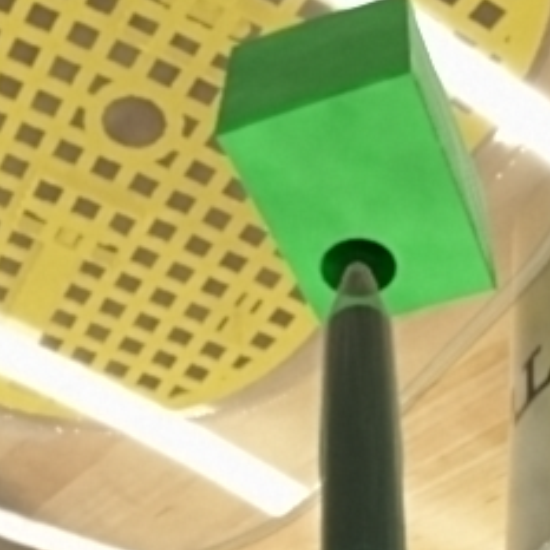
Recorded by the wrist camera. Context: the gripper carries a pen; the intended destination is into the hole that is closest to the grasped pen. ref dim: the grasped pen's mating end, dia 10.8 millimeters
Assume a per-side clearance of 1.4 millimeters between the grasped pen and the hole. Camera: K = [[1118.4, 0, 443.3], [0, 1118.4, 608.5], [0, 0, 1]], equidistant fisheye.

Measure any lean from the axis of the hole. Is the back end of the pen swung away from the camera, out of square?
No

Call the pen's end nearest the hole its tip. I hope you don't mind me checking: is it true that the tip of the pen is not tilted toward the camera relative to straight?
Yes

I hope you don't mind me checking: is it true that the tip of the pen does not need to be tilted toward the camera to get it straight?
No

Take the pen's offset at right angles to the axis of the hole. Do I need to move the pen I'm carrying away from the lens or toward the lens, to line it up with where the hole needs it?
I need to move it away from the lens.
